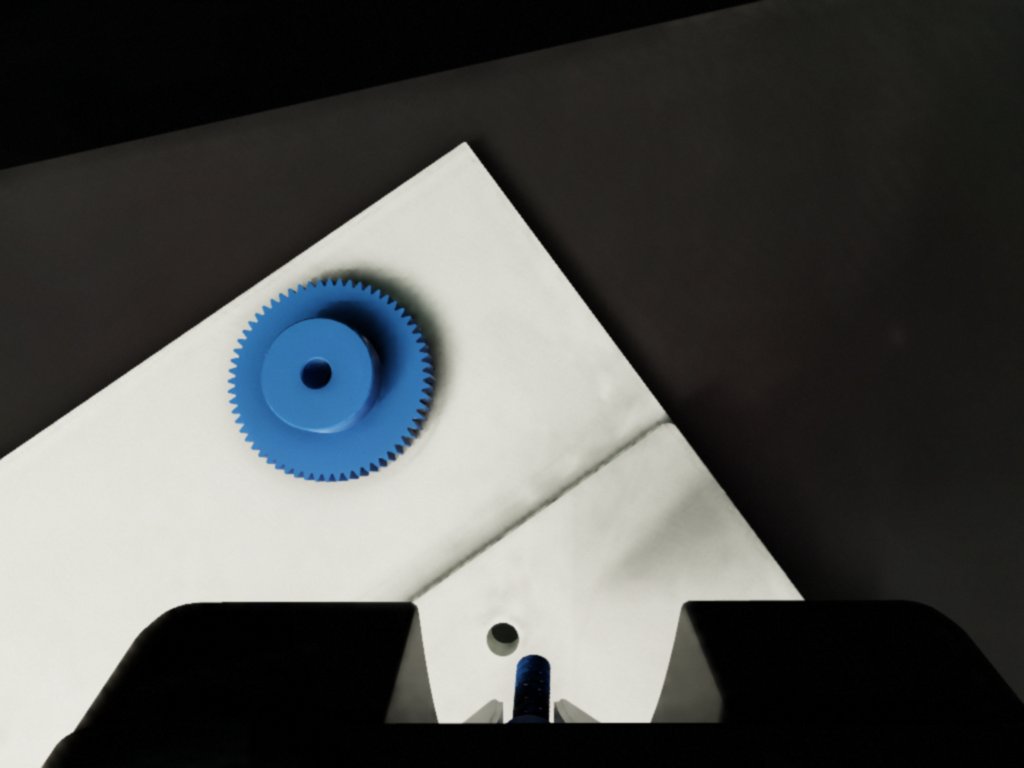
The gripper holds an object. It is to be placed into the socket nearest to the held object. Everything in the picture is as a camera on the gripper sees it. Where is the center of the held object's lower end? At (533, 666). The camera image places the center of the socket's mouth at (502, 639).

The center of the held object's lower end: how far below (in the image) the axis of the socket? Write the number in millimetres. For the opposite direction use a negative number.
0.1
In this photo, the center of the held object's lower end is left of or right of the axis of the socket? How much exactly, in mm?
Right, 9.1 mm
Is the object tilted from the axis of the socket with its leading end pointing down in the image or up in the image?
Up
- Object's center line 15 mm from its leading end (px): (531, 716)
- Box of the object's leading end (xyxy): [516, 653, 550, 679]
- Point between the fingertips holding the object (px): (525, 716)
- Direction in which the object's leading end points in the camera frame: [0.07, -0.35, 0.93]
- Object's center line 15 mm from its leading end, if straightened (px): (532, 685)
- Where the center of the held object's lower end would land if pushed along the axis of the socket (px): (535, 640)
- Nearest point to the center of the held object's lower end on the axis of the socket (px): (495, 665)
